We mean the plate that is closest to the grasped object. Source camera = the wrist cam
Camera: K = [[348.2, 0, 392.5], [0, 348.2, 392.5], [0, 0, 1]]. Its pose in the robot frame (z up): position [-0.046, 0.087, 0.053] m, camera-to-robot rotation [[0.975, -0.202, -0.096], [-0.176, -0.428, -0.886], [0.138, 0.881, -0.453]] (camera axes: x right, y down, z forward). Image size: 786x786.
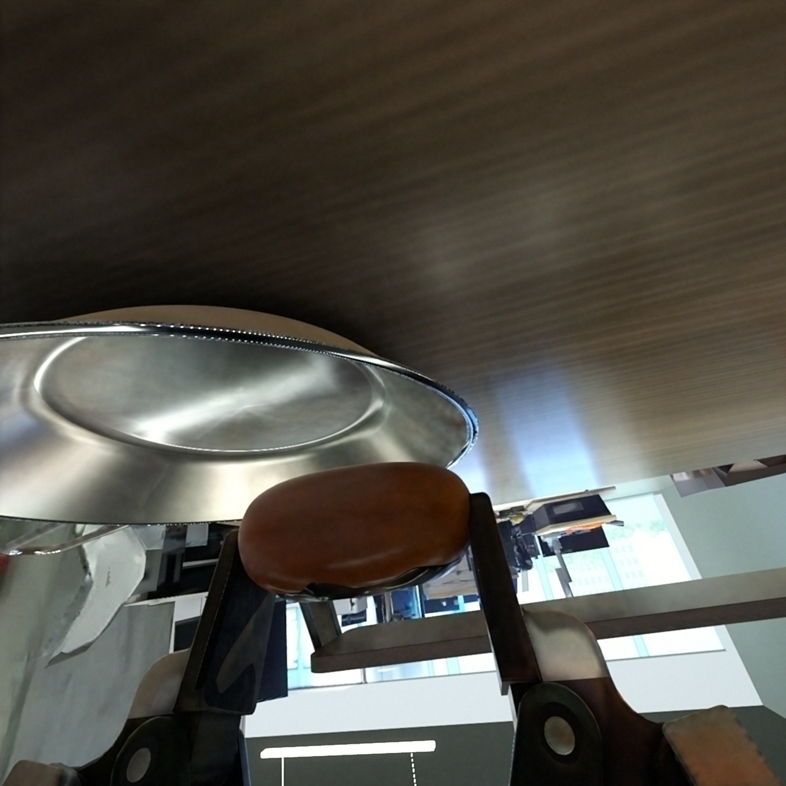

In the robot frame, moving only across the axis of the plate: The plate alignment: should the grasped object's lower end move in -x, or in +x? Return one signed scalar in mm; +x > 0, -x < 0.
-32.5
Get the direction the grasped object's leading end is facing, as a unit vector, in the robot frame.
[0.01, 0.07, -1.00]
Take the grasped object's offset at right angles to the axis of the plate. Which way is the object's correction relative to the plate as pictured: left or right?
Left
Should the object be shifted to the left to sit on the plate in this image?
Yes
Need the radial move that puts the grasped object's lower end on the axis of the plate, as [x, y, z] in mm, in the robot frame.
[-32.5, 11.0, 0.0]
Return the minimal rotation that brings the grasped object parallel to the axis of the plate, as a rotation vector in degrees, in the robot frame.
[-4, 1, 0]
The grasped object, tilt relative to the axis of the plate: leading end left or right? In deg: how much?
1° left
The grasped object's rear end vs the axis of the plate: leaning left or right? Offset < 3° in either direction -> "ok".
ok
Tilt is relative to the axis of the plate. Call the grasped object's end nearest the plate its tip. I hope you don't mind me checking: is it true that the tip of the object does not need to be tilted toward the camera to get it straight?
Yes
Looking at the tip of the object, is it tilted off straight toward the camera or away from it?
Toward
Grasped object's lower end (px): x=358, y=481
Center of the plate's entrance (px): x=235, y=479
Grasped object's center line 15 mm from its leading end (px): x=363, y=536
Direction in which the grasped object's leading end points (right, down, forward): [-0.14, -0.91, 0.39]
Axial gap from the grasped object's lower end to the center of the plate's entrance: 4.3 mm
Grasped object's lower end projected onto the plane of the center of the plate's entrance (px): x=356, y=467
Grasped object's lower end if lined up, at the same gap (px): x=234, y=494
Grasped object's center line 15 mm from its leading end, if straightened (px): x=363, y=535
